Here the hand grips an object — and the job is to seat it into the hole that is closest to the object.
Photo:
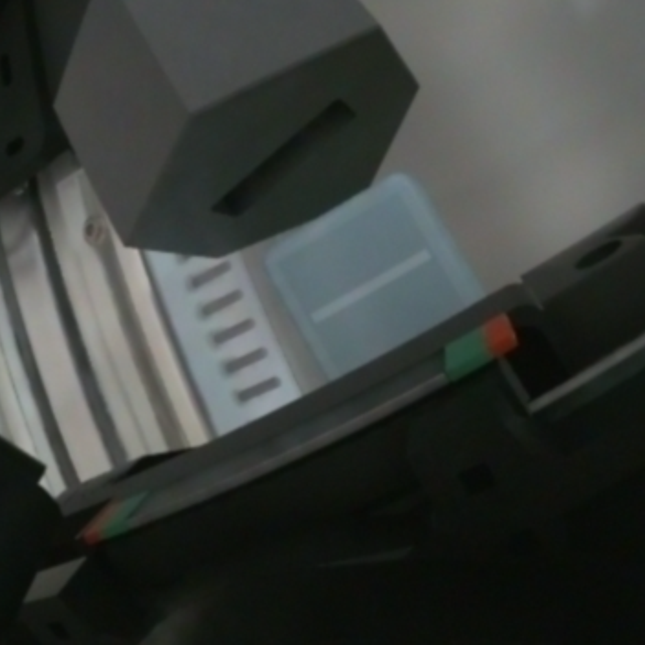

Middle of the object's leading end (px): (334, 212)
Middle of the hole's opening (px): (284, 161)
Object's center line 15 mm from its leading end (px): (368, 272)
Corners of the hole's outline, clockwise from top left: (207, 210), (338, 97), (358, 114), (237, 217)
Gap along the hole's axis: 17 mm
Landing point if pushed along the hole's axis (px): (292, 154)
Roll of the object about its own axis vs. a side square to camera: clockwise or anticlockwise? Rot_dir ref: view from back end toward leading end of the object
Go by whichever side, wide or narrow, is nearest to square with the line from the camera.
Anticlockwise
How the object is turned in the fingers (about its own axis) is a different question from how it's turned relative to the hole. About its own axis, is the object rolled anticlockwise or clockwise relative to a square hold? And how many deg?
1° clockwise
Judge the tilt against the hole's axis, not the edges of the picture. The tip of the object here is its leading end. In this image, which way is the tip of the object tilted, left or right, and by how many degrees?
Right, 8 degrees
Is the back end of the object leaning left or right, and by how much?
Left, 8°
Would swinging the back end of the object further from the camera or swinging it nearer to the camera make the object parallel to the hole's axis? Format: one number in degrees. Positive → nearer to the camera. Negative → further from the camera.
8
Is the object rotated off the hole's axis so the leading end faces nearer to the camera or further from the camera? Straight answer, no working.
Nearer
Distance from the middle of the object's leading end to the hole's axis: 2 mm
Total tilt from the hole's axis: 11°
